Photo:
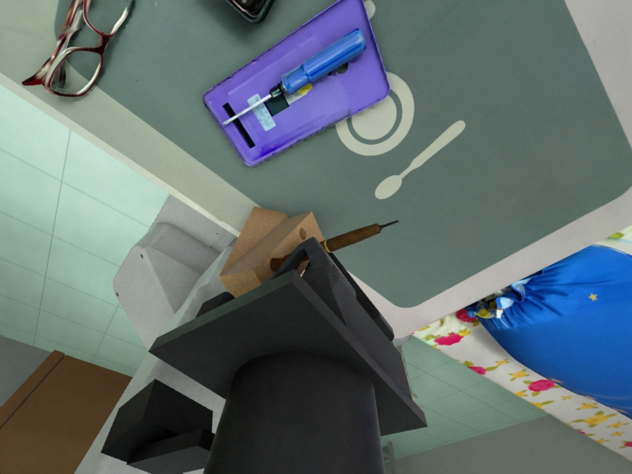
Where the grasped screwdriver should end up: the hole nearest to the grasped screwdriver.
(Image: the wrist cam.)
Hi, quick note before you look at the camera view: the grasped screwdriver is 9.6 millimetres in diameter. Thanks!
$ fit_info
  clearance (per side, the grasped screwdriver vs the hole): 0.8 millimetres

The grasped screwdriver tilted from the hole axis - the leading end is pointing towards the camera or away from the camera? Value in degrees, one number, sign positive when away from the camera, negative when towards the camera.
1
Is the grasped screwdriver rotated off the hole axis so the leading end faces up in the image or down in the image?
down
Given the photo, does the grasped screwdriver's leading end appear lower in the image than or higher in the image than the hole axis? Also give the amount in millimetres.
0 mm
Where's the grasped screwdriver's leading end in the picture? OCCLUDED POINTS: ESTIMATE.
(278, 264)
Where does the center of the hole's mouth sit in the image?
(274, 264)
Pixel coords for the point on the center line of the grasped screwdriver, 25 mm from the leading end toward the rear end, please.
(303, 255)
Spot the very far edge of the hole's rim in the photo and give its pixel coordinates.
(279, 264)
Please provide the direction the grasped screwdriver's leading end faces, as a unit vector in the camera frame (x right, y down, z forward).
[-0.80, 0.31, 0.51]
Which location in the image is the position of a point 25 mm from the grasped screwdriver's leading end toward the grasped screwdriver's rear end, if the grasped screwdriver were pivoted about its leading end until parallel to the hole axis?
(304, 259)
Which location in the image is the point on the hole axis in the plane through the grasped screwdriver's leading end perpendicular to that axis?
(277, 264)
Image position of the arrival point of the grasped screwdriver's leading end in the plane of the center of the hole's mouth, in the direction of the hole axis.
(275, 264)
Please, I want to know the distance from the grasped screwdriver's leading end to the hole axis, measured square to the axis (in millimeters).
2
